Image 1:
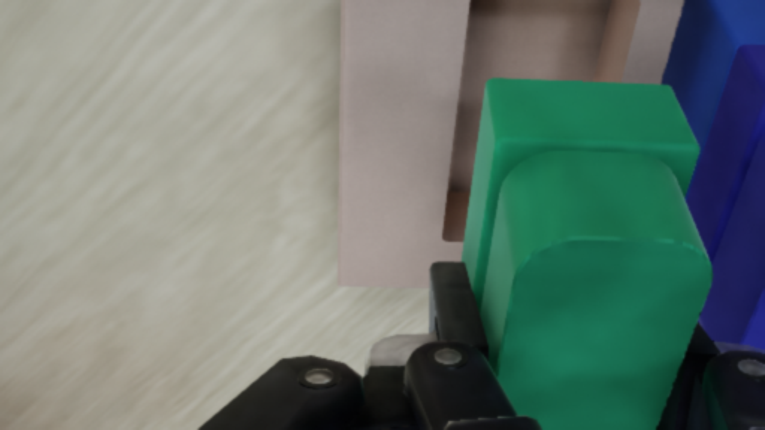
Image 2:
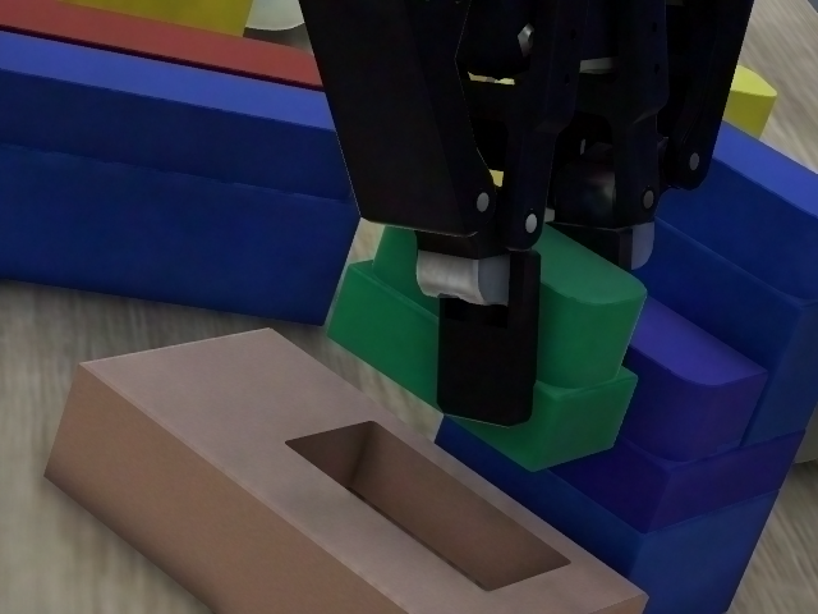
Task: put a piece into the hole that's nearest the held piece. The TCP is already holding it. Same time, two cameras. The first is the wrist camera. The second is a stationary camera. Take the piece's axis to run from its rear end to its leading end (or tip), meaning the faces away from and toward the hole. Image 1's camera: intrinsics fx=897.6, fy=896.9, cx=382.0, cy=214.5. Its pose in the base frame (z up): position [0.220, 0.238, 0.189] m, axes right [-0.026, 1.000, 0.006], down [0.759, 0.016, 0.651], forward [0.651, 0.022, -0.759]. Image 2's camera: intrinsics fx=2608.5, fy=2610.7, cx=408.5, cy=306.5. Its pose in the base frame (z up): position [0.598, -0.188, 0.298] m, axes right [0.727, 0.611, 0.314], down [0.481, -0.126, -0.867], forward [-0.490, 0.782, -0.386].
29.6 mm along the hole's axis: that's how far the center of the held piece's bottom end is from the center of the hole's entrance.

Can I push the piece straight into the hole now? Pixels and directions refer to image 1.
Yes. It's lined up and straight, so guide it straight in.

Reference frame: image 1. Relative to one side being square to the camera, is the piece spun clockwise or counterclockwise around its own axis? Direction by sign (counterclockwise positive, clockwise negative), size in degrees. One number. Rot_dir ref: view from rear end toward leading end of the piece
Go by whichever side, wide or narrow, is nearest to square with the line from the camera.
-18
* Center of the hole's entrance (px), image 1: [531, 132]
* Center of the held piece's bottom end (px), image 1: [549, 223]
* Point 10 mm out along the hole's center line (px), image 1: [537, 161]
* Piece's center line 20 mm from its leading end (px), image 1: [565, 298]
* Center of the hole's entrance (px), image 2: [427, 502]
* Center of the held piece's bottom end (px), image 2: [467, 391]
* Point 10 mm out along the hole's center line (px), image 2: [441, 465]
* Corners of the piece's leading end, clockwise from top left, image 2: [322, 334], [410, 316], [614, 448], [530, 474]
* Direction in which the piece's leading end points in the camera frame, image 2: [-0.29, 0.87, 0.39]
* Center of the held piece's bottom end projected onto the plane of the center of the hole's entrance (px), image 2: [425, 502]
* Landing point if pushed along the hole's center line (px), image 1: [529, 132]
